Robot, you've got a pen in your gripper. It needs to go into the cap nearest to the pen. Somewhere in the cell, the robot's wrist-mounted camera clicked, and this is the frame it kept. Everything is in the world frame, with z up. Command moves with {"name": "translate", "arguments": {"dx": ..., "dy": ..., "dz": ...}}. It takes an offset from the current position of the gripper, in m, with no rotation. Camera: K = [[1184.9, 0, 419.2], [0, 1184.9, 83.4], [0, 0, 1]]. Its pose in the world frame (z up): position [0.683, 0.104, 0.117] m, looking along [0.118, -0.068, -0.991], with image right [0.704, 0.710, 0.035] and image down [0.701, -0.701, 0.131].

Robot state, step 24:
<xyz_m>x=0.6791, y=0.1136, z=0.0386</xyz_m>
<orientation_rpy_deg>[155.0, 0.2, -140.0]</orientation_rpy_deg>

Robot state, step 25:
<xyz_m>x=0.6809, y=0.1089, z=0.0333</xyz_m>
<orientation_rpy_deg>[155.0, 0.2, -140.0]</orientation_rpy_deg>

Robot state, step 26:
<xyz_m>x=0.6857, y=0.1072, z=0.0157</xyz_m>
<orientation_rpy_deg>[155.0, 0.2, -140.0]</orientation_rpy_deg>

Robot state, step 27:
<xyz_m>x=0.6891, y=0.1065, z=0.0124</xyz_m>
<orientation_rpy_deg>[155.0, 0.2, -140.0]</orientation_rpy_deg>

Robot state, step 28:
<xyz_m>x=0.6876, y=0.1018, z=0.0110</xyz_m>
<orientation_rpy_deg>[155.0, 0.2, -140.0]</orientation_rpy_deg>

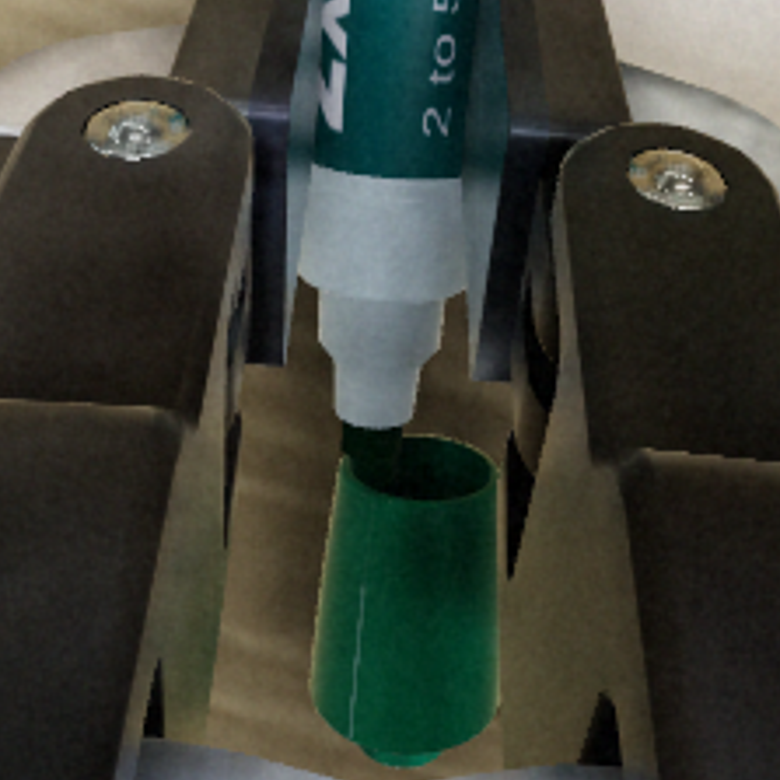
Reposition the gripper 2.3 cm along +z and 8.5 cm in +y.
{"name": "translate", "arguments": {"dx": 0.0000, "dy": 0.0850, "dz": 0.0230}}
